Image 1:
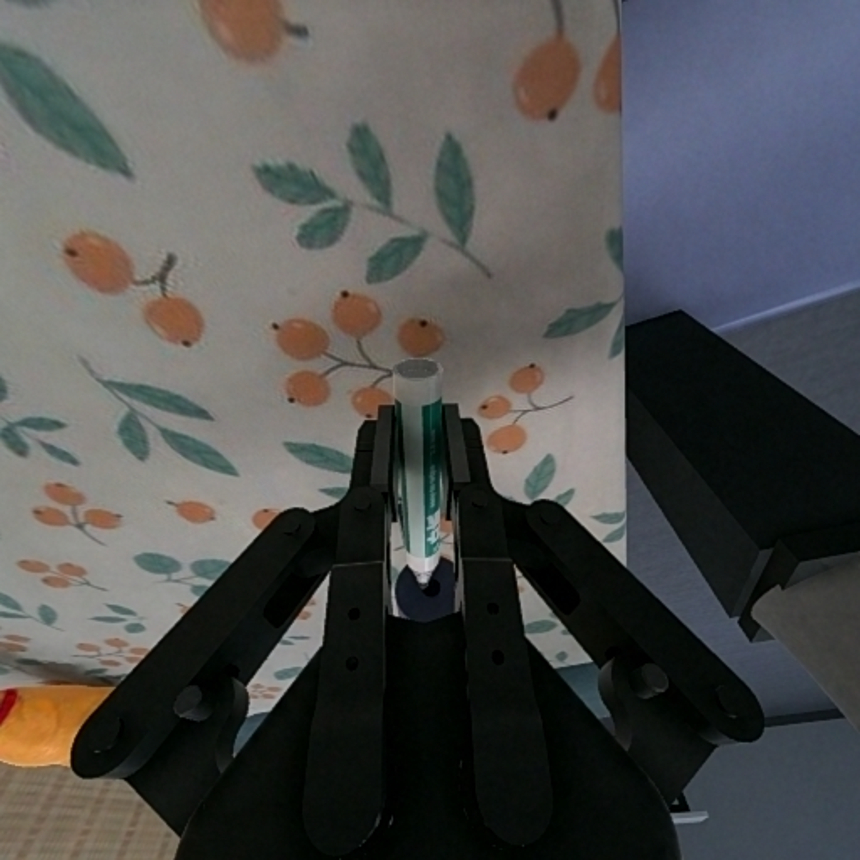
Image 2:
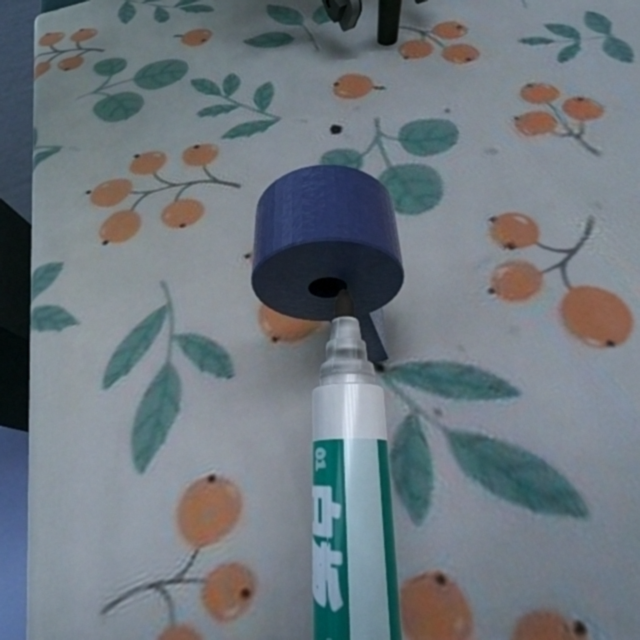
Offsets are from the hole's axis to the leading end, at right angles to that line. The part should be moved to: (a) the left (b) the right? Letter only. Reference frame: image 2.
a

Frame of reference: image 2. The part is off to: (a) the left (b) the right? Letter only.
b

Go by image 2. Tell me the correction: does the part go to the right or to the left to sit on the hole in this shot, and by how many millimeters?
To the left, 4.1 millimeters

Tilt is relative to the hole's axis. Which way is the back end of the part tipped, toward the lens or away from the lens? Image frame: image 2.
Away from the lens

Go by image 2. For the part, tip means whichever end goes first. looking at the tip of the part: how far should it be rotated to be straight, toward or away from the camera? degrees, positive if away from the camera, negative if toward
+4°

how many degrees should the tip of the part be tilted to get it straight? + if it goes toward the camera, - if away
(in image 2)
-4°
